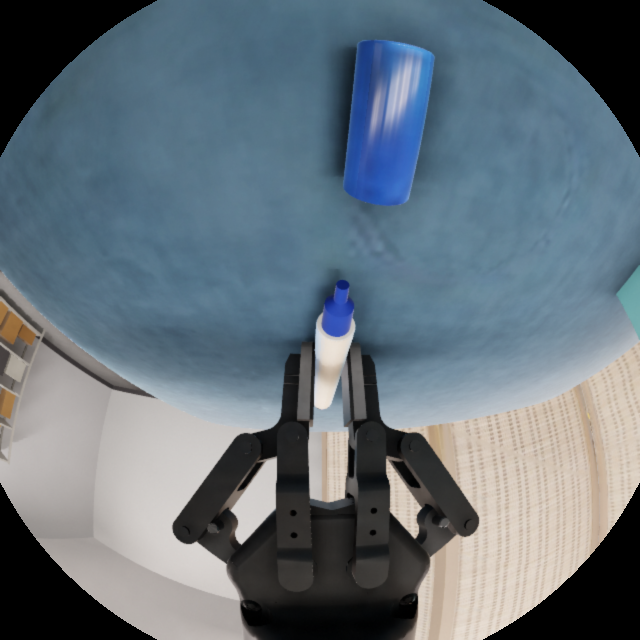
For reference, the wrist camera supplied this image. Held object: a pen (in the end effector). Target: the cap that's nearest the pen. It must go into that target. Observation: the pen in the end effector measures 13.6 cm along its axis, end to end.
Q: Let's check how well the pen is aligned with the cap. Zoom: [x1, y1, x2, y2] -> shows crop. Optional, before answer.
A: [230, 130, 490, 390]
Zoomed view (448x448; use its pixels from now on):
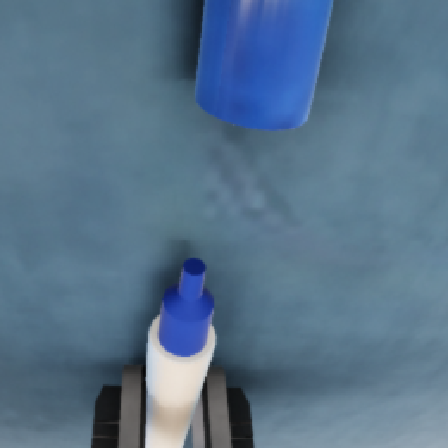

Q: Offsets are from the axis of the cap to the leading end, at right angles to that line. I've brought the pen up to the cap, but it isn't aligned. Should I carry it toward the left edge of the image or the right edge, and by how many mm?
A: The right edge, 4.5 mm

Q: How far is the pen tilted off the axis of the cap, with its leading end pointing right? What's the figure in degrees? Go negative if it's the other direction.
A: 1

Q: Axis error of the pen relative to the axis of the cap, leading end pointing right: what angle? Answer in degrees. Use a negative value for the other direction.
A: 1

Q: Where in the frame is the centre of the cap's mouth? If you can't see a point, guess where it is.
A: (251, 102)

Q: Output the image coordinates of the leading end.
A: (194, 266)

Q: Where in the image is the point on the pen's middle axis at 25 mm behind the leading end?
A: (181, 341)

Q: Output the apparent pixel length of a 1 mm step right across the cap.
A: 8.1

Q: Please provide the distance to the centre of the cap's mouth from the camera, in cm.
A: 5.5 cm

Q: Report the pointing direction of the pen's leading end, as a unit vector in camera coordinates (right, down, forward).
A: [0.04, -0.55, -0.83]

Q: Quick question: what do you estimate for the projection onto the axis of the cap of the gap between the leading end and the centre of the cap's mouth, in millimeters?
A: 31.9

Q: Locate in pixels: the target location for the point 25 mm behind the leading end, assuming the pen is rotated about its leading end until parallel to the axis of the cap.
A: (183, 342)

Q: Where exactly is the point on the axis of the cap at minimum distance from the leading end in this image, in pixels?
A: (219, 271)

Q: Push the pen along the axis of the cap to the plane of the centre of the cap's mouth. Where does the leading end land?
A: (216, 97)
